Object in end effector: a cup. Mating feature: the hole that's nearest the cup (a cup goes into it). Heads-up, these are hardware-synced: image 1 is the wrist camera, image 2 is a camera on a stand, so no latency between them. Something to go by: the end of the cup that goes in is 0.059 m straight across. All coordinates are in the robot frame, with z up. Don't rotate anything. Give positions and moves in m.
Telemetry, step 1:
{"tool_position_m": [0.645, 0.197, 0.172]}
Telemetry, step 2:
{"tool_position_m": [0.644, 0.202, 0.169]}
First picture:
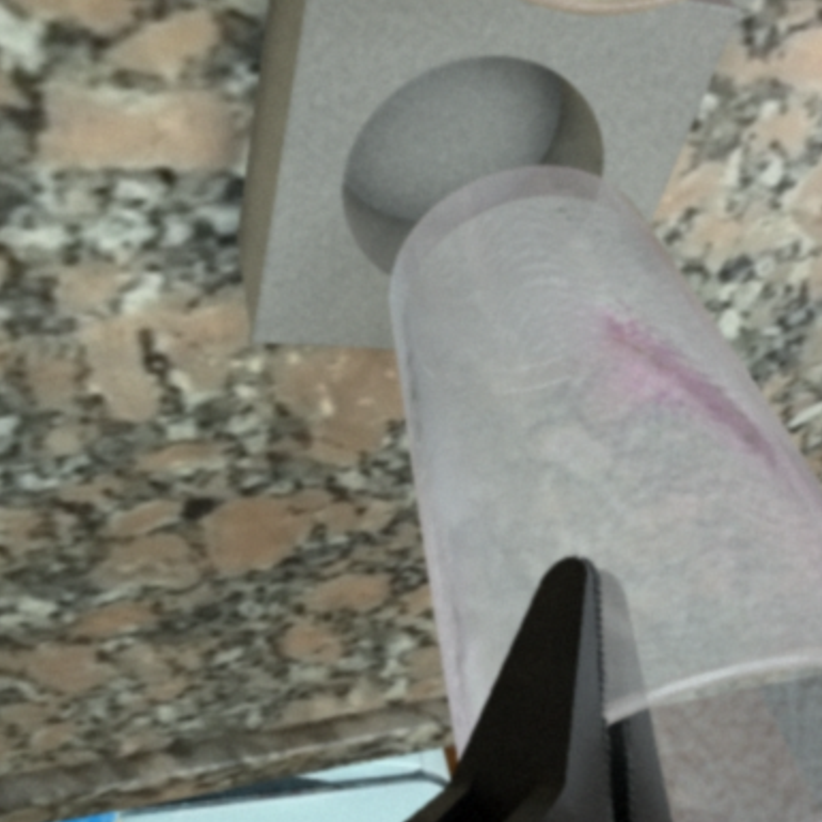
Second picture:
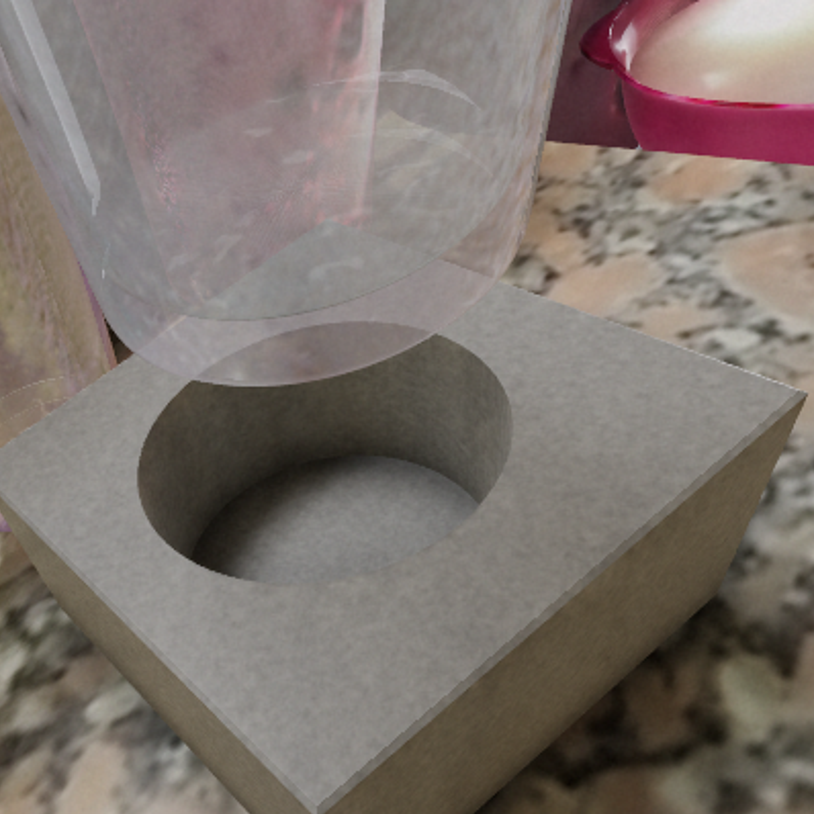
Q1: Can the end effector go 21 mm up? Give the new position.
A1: [0.644, 0.202, 0.190]
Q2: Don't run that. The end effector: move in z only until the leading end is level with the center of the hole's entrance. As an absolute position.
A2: [0.644, 0.202, 0.136]
